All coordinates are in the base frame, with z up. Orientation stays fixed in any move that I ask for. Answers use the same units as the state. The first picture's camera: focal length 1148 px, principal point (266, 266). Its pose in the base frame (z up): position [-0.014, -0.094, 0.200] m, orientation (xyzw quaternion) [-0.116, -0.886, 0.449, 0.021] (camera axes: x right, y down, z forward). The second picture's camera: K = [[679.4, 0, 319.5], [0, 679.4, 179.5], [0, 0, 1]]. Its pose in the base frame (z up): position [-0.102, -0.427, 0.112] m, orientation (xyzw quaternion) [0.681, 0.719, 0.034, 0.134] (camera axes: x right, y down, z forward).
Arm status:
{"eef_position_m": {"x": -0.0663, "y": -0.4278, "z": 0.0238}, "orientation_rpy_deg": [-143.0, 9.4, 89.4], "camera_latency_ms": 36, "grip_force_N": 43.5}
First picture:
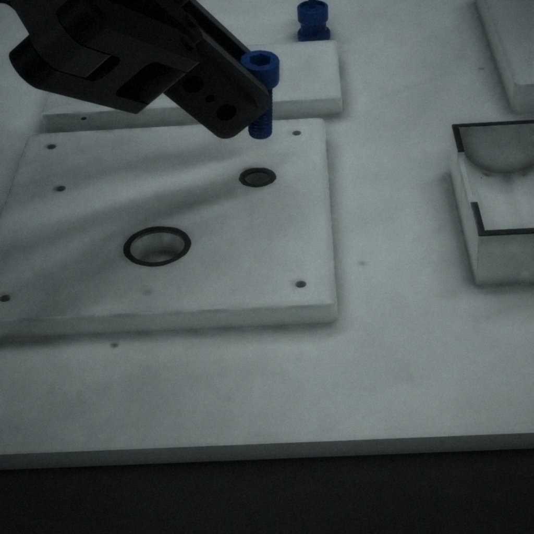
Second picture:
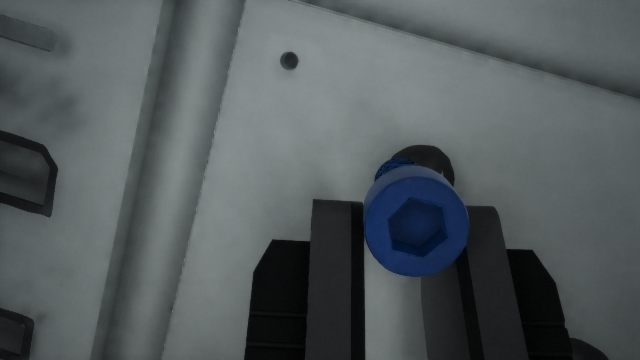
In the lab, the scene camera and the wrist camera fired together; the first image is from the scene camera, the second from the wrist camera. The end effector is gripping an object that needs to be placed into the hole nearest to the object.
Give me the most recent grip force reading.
43.5 N

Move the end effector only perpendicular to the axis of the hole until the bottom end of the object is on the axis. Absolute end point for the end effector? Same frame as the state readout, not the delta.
{"x": -0.0635, "y": -0.4244, "z": 0.0238}

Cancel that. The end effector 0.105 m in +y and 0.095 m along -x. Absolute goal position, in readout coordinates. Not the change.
{"x": -0.1613, "y": -0.3228, "z": 0.0238}
